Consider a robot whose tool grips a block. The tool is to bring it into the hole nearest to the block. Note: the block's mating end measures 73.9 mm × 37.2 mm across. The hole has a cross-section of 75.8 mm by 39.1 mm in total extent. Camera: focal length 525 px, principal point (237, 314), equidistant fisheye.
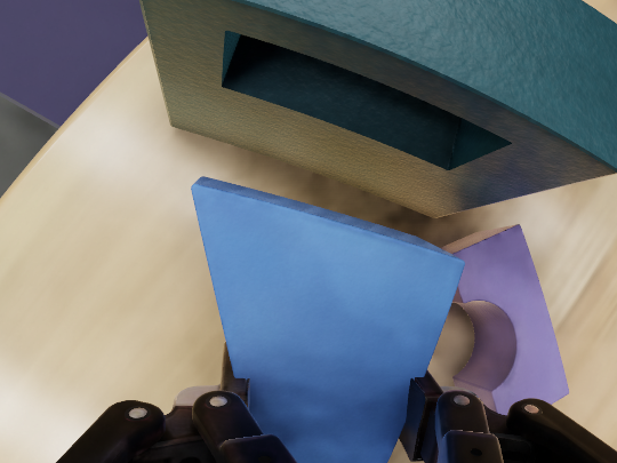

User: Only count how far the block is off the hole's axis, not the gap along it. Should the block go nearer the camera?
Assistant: Yes
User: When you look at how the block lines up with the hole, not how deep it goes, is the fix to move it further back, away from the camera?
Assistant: No
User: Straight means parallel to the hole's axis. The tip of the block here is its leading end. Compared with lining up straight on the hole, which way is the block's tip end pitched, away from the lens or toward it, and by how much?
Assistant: Toward the lens, 14°
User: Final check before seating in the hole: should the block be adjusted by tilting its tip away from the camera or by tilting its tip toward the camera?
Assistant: It should be adjusted by tilting its tip 14° away from the camera.
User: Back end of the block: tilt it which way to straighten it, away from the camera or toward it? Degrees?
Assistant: Toward the camera, 14°
